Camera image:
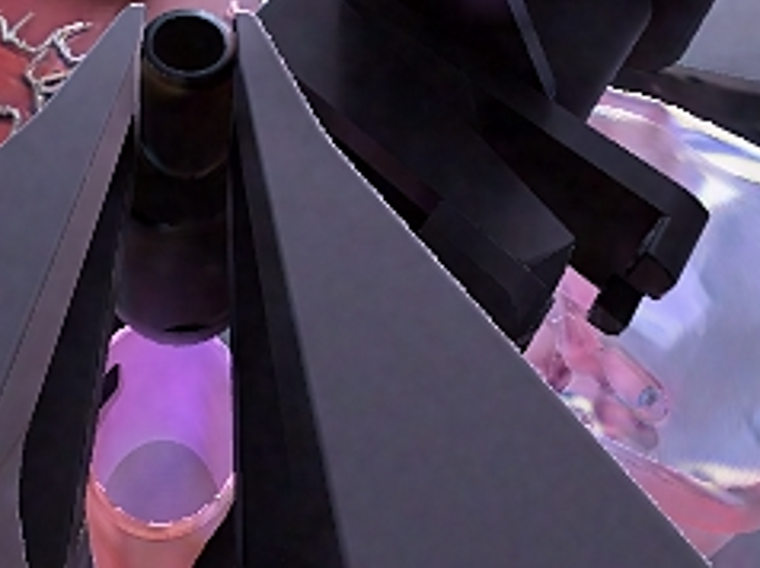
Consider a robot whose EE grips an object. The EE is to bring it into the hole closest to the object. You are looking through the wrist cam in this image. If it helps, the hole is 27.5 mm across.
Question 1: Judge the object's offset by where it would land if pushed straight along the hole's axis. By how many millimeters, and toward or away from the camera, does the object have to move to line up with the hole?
13.3 mm toward the camera.
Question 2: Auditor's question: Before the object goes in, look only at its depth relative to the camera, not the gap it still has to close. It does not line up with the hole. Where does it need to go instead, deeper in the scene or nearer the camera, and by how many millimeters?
Nearer the camera, 13.3 mm
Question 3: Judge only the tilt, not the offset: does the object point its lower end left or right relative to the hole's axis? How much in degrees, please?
0°
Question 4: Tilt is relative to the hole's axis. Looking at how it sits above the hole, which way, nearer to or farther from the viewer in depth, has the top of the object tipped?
Away from the viewer
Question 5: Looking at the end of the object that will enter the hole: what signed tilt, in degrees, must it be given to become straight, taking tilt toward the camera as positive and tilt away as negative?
-3°
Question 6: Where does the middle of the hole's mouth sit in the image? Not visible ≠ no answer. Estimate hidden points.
[163, 413]
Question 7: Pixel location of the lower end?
[178, 259]
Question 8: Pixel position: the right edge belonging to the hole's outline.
[242, 416]
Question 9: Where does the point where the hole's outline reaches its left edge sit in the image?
[85, 410]
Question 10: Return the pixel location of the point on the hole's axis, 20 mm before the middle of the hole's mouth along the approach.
[164, 362]
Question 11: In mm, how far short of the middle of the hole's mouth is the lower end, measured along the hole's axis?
24.9 mm
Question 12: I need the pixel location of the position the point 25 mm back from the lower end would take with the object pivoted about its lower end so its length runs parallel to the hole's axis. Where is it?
[181, 175]
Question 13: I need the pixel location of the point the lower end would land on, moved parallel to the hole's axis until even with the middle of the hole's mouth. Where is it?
[176, 327]
